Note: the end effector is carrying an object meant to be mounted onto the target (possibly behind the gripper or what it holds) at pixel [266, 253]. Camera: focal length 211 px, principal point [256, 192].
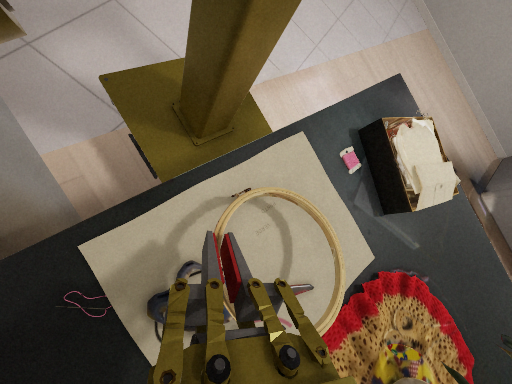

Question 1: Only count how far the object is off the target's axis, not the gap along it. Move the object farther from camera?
Yes
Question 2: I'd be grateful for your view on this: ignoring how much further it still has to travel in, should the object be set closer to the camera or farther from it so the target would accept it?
farther
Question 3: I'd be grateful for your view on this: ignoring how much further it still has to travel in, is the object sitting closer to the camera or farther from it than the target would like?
closer
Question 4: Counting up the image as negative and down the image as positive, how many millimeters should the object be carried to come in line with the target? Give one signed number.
+1.9 mm
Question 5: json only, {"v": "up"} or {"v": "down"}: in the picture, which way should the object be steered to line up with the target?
{"v": "down"}
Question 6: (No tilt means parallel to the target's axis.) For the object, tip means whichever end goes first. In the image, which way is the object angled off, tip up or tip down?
Tip down
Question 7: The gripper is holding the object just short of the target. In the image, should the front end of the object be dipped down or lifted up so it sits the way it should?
up
